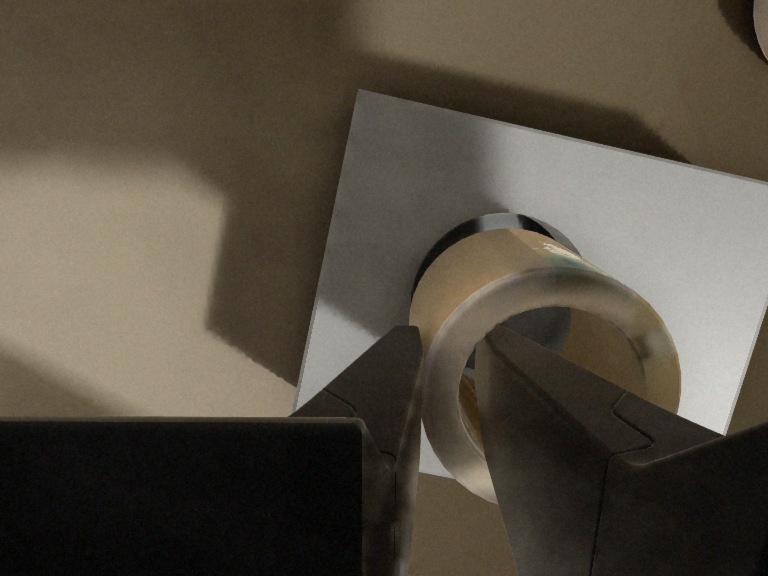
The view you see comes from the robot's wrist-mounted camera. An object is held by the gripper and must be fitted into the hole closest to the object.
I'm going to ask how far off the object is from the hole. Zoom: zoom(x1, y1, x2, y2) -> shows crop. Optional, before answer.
zoom(340, 110, 740, 510)
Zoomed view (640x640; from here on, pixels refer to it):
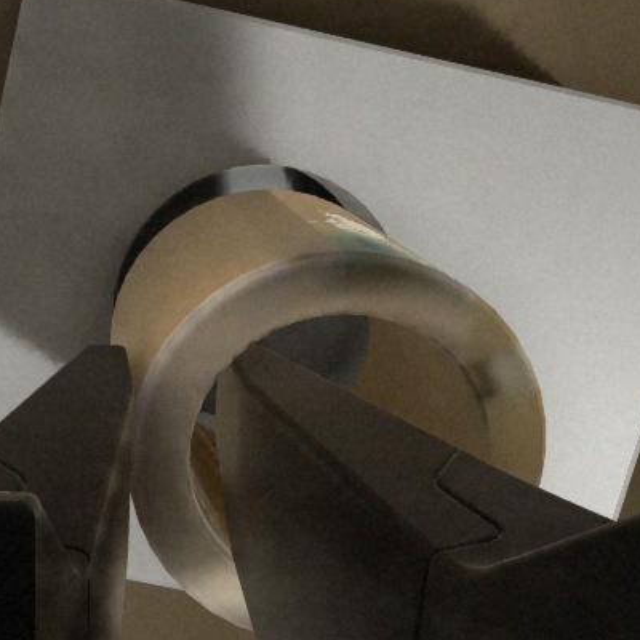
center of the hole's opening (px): (259, 311)
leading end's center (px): (262, 340)
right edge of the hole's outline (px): (405, 311)
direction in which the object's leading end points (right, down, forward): [0.00, -0.23, 0.97]
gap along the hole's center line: 11.5 mm
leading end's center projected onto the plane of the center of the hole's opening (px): (246, 322)
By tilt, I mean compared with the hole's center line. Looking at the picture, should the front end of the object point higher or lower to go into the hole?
lower
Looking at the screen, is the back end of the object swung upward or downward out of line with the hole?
downward
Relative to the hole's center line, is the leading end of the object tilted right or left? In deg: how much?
1° right
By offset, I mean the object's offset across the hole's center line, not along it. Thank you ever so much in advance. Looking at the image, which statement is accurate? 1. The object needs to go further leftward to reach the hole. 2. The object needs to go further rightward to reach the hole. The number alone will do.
2
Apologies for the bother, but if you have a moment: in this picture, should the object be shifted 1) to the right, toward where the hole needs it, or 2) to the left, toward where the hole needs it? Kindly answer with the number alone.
1
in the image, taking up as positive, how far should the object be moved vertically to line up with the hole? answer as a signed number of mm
+1.5 mm
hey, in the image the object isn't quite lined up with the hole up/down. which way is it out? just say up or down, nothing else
down
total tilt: 3°
